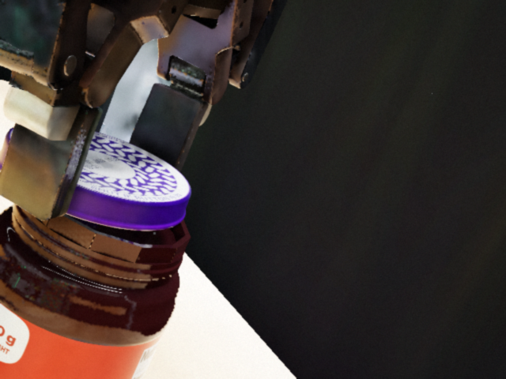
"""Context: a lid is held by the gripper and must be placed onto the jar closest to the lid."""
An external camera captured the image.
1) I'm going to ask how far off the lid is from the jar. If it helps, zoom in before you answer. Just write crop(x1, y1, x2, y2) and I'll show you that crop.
crop(0, 60, 310, 370)
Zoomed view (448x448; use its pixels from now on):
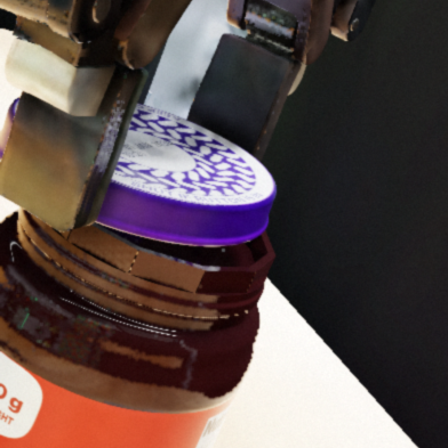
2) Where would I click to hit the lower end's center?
[136, 180]
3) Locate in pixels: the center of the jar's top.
[161, 207]
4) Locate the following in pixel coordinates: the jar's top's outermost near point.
[145, 252]
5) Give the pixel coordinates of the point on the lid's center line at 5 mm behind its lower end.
[142, 161]
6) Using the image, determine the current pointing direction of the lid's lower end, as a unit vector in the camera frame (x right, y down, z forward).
[-0.36, 0.89, 0.27]
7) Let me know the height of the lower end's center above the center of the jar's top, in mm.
3
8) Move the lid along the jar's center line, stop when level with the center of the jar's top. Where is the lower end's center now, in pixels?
[131, 193]
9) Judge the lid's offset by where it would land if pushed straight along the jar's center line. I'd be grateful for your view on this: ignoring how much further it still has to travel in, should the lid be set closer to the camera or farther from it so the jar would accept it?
closer
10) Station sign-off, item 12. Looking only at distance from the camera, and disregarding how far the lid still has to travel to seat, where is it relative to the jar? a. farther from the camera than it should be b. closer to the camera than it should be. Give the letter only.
a
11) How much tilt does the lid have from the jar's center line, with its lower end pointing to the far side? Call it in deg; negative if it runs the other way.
1
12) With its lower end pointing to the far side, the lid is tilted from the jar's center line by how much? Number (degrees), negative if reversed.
1
